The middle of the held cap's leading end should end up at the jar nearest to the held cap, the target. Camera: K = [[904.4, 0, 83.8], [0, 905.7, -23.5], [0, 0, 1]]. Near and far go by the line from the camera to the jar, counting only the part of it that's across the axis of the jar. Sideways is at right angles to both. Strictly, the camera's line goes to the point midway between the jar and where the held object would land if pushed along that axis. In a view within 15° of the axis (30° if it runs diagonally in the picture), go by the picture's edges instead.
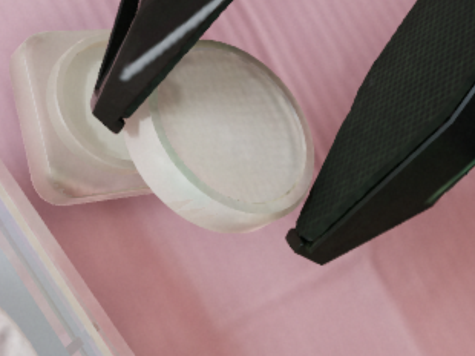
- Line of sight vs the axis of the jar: 31 degrees
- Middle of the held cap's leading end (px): (209, 139)

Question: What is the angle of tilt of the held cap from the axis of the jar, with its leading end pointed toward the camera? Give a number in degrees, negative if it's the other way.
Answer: 9

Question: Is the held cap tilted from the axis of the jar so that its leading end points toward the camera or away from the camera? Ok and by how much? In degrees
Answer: 9 degrees toward
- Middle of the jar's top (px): (124, 98)
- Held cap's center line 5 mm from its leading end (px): (227, 125)
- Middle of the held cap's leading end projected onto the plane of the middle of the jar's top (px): (157, 168)
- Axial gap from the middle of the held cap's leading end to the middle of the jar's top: 17.9 mm
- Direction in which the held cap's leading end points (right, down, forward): [-0.45, 0.54, 0.71]
